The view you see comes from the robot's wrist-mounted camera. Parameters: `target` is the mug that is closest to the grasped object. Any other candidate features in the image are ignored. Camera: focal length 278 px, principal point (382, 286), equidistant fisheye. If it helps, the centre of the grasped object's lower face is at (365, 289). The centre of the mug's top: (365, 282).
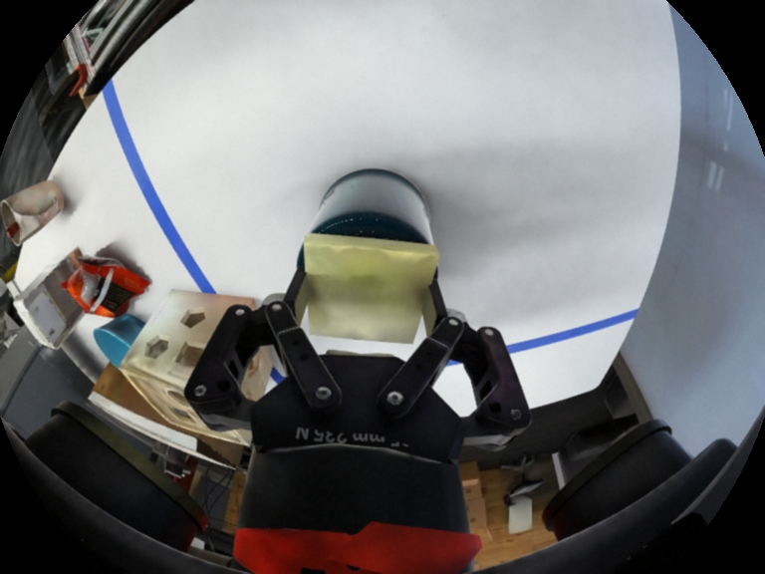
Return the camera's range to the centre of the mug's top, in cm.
18.3 cm
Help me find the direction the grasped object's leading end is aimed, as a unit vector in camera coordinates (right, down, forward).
[0.02, -0.62, 0.78]
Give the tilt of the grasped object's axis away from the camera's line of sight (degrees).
39
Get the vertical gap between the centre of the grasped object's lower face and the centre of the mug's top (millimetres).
2.5
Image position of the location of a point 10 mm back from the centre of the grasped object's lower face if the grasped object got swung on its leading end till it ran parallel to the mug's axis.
(364, 299)
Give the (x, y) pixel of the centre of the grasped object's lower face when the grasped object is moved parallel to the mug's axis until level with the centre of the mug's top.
(365, 287)
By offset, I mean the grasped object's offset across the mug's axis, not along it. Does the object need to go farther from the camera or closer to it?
Closer to the camera, by 4.4 mm.
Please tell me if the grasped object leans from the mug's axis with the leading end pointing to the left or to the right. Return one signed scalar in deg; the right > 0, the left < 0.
0
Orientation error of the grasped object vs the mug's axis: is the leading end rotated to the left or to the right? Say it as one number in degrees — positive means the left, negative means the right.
0
